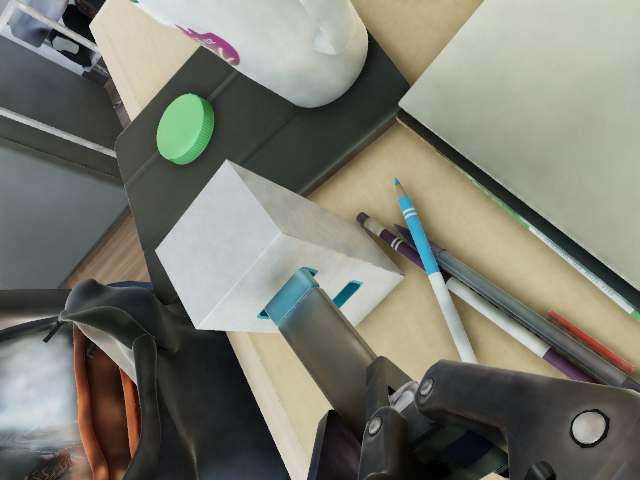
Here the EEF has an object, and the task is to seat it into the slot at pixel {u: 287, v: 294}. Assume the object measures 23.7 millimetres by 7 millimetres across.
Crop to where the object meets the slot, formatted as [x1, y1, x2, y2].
[150, 160, 430, 440]
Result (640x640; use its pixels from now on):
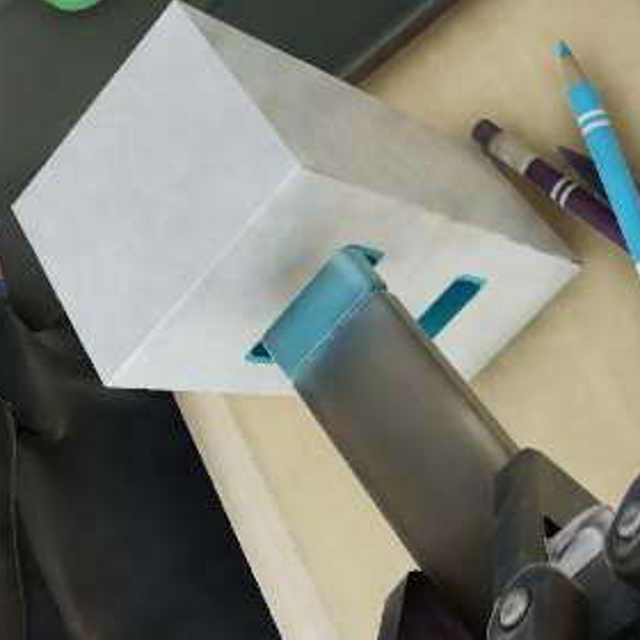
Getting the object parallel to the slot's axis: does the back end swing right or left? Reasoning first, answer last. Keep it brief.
Leading end at (308, 293)
50 mm back along its center line: (479, 521)
If it were straight, that would be at (470, 527)
The difference has a component of 10.8 px right
At about 6.54 px/mm, that's 10.8 / 6.54 = 1.7 mm
Its back end leans asin(1.7 / 50) = 2° that way, so its leading end points left
Answer: Left
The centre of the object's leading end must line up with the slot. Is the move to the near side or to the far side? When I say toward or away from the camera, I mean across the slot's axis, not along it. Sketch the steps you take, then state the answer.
Leading end at (308, 293), slot at (314, 306)
Gap along the axis ≈ 6.1 mm
Pushed straight in, it lands at (291, 269)
Its miss has a component of 44.3 px to the near side
Scale that way ≈ 2.59 px/mm
Offset = 44.3 / 2.59 = 17.1 mm
Answer: Far side
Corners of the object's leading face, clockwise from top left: (339, 242), (360, 248), (278, 341), (255, 338)
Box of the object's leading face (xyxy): [255, 242, 360, 341]
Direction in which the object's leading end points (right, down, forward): [-0.57, -0.65, 0.50]
